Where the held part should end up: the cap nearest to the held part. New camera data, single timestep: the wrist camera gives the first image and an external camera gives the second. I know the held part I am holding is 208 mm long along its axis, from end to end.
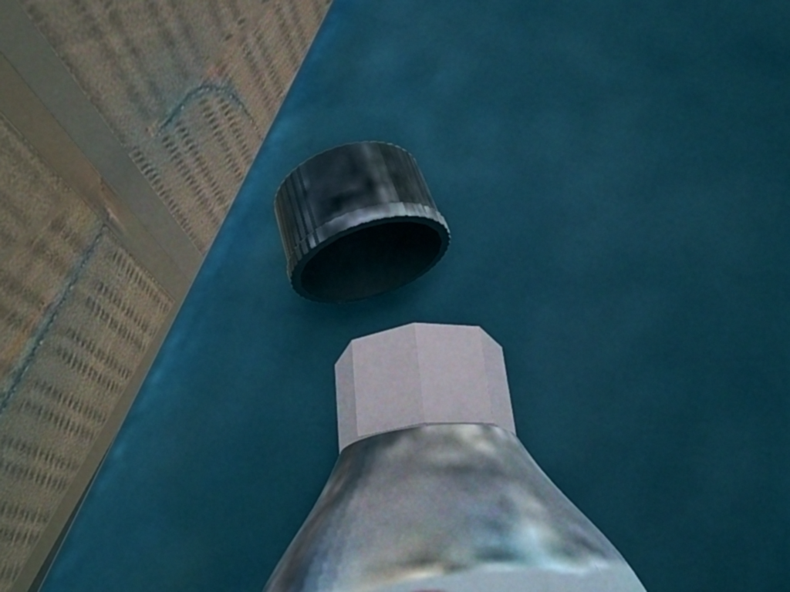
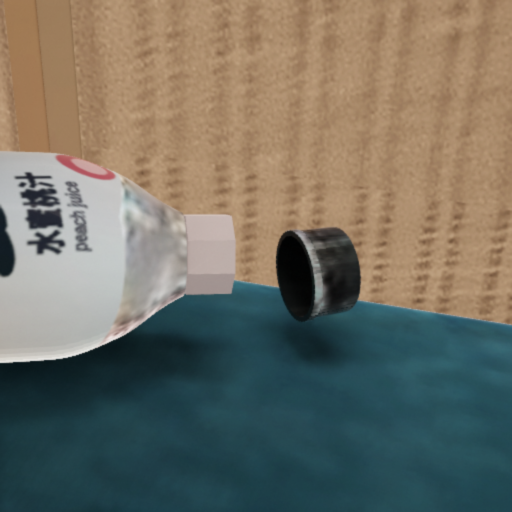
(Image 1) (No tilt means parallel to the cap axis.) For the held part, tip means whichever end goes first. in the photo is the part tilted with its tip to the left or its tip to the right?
right
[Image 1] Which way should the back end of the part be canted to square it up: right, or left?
It should be canted right.
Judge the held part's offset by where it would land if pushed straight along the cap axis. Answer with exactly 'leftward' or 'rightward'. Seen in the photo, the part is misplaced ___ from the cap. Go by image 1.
rightward
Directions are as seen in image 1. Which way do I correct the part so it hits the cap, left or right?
left
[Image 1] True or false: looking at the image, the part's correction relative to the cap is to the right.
False
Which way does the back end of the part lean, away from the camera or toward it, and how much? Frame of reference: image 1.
Toward the camera, 2 degrees.
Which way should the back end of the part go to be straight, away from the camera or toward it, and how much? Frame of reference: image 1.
Away from the camera, 2 degrees.
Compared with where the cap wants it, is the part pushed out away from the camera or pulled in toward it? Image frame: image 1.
Pulled in
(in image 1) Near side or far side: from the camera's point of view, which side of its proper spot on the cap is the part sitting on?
Near side
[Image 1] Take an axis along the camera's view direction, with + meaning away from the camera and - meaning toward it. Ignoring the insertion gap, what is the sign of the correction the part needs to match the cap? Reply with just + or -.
+
